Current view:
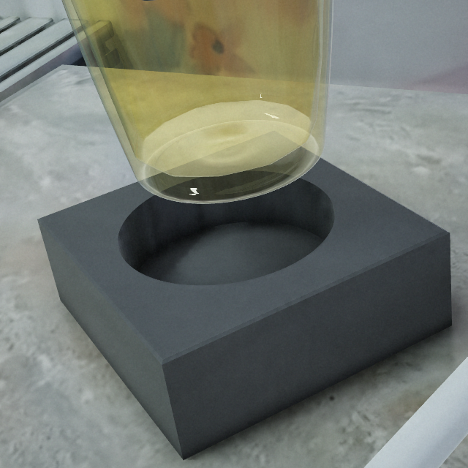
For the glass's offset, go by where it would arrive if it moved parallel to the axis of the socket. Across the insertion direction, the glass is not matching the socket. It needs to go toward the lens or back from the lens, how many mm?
Toward the lens, 12.4 mm.

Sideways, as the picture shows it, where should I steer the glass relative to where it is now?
Further left

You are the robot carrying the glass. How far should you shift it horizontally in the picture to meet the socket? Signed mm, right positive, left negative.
-4.5 mm

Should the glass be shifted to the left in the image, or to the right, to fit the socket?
It should be shifted to the left.
